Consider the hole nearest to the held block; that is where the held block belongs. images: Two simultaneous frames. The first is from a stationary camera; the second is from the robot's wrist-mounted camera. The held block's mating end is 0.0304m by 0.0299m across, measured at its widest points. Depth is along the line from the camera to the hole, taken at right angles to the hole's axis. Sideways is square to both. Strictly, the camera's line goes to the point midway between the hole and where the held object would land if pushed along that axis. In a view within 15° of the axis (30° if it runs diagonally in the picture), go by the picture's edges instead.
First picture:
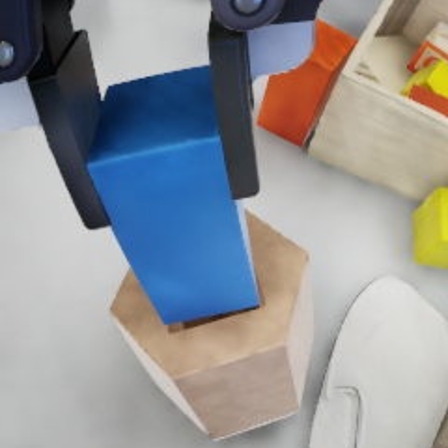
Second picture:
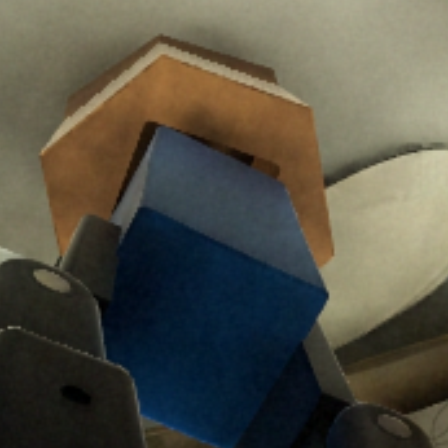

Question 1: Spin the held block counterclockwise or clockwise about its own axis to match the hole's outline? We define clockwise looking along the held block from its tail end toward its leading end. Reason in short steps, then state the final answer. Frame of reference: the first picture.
Across its leading end, its midline runs from (162, 283) to (253, 265)
Matched to the hole, that would run from (162, 288) to (252, 260)
So it's rolled about 7° clockwise
Final answer: Counterclockwise
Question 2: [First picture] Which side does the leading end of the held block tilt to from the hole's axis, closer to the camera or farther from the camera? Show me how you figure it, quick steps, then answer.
Leading end at (207, 274)
50 mm back along its center line: (165, 141)
If it were straight, that would be at (172, 133)
The difference has a component of 5.6 px closer to the camera
At about 2.33 px/mm, that's 5.6 / 2.33 = 2.4 mm
Its tail end leans asin(2.4 / 50) = 3° that way, so its leading end points farther from the camera
Final answer: Farther
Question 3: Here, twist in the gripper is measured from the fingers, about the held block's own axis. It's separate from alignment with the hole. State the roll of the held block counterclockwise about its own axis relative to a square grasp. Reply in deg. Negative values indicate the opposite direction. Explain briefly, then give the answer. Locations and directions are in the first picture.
Across its leading end, its midline runs from (162, 283) to (253, 265)
Square in the fingers, that would run from (162, 284) to (253, 264)
So it's rolled about 0°
Final answer: 0
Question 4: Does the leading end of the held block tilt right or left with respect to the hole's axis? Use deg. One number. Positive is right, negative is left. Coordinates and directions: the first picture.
2
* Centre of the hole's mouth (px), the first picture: (207, 279)
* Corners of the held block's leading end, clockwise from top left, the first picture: (162, 245), (248, 228), (260, 306), (163, 327)
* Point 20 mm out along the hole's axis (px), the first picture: (194, 233)
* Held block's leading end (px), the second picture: (192, 214)
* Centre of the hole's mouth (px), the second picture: (189, 210)
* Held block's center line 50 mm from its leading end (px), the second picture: (190, 308)
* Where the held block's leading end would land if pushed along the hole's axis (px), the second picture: (191, 211)
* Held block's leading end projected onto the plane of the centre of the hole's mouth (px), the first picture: (208, 280)
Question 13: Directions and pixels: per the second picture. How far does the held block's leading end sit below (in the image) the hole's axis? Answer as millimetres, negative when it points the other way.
0.4
